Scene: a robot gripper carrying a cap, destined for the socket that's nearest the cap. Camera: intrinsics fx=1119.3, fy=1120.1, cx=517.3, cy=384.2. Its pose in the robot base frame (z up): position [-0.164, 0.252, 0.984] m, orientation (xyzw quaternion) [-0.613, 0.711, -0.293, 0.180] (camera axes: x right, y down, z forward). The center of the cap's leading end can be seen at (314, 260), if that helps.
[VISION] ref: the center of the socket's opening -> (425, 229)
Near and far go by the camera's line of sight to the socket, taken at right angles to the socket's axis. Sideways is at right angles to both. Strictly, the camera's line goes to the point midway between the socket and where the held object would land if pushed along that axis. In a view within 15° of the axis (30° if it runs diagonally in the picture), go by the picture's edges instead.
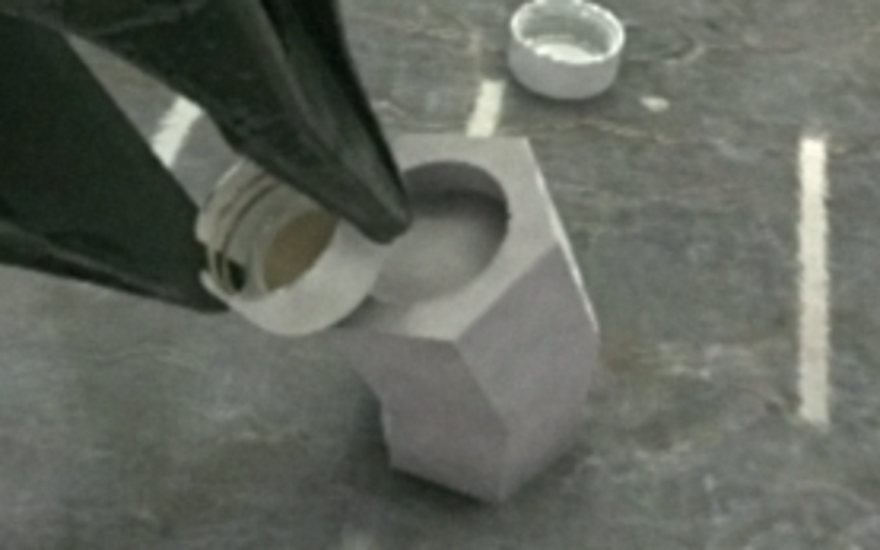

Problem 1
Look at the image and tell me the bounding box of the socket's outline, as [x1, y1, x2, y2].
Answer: [344, 160, 509, 303]
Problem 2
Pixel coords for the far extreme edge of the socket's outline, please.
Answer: (389, 178)
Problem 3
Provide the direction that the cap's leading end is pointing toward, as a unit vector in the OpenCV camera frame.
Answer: [0.37, 0.37, 0.85]
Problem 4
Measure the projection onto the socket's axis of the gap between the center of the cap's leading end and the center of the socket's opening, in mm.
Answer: 3.4
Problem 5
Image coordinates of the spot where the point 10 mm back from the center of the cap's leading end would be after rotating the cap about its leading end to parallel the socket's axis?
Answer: (288, 226)
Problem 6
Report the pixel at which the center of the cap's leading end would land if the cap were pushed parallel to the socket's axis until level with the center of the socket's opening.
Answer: (322, 272)
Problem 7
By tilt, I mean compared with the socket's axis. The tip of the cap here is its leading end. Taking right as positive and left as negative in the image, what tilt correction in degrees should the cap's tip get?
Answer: -8°
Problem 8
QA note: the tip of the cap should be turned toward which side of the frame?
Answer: Left
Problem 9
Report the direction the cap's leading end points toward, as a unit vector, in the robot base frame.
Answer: [0.17, -0.50, -0.85]
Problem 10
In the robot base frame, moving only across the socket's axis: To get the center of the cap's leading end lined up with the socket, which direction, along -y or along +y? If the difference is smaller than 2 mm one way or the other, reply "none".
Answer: -y
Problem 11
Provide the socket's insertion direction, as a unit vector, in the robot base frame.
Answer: [0.10, -0.40, -0.91]
